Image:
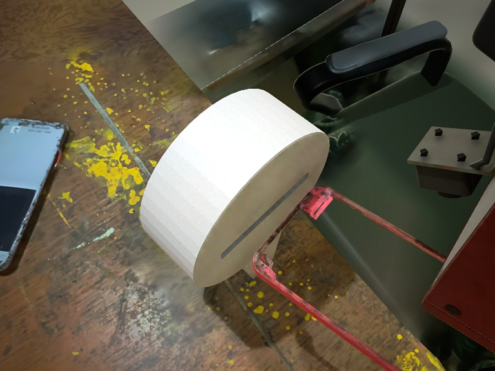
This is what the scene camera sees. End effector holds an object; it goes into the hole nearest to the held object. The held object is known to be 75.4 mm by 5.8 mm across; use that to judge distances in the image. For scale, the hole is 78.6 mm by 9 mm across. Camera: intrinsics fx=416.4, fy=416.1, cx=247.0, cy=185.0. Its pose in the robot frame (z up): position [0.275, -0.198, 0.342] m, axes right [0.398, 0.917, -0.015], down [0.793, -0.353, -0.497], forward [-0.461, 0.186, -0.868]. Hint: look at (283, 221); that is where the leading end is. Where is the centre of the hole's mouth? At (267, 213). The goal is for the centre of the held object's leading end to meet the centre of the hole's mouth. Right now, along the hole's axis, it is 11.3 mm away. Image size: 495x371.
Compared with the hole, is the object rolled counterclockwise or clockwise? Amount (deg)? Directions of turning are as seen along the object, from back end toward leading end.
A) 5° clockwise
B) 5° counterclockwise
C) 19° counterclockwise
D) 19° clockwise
A
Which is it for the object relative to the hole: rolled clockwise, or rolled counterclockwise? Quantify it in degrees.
Clockwise, 5°
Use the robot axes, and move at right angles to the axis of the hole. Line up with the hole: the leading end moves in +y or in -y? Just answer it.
-y
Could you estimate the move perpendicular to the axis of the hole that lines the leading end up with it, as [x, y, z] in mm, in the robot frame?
[1.1, -2.6, -1.5]
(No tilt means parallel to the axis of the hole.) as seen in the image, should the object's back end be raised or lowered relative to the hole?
it should be lowered.
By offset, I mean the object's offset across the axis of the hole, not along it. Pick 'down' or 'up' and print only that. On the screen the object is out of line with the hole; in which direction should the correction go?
down
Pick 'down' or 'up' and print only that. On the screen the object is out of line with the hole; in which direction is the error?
up
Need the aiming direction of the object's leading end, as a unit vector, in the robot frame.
[-0.88, -0.47, -0.06]
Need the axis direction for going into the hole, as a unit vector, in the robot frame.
[-0.93, -0.37, 0.00]
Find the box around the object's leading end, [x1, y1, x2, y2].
[249, 184, 314, 262]
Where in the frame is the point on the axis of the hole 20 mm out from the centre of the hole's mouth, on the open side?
(291, 234)
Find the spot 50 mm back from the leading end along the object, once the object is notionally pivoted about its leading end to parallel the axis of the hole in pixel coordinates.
(349, 277)
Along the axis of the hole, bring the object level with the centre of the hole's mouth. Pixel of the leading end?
(270, 209)
